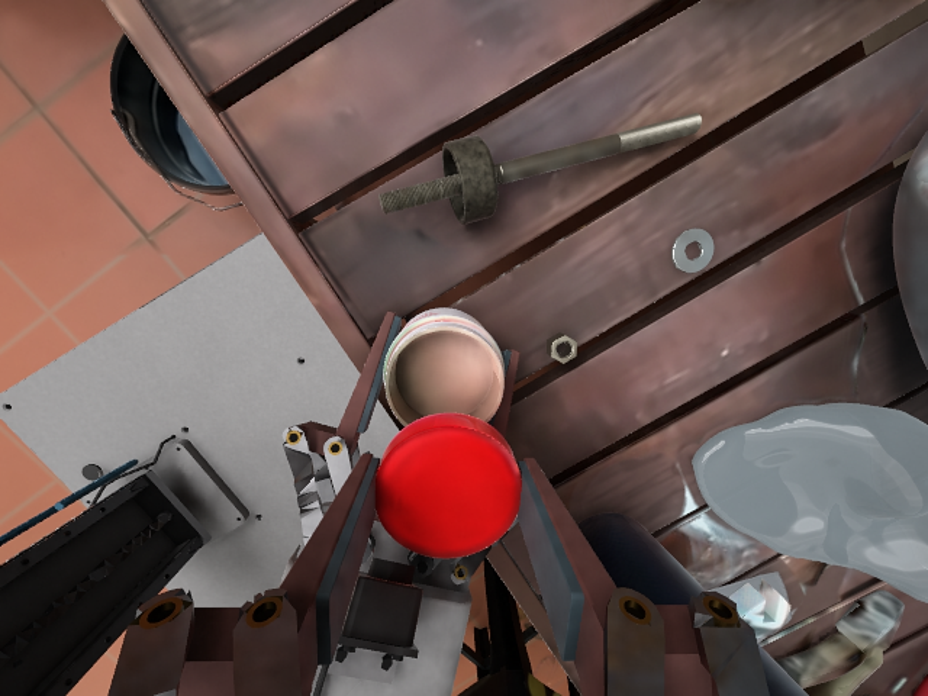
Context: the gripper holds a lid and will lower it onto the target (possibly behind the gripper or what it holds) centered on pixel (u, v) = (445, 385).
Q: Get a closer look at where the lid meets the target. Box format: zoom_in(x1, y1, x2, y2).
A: zoom_in(150, 270, 550, 670)
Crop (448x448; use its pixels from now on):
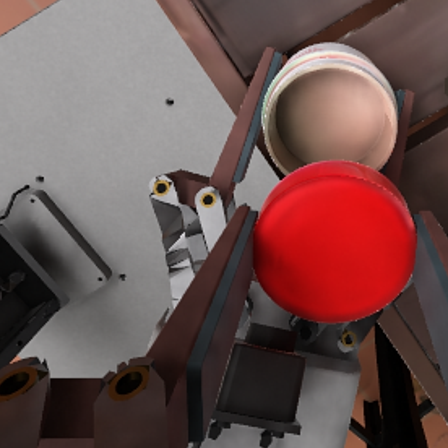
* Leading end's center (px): (334, 231)
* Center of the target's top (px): (331, 129)
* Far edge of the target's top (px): (333, 192)
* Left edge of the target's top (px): (263, 132)
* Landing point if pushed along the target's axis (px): (334, 213)
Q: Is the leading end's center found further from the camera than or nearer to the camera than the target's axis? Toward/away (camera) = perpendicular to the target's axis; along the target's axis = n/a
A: Further
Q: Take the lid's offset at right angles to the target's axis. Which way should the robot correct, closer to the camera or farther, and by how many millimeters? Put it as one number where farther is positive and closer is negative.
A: -34.8 mm
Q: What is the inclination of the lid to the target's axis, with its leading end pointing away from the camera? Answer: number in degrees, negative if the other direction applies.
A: -1
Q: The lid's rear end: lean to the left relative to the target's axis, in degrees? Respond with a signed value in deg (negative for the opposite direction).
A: 0
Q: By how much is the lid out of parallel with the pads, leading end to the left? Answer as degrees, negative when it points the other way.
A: 0
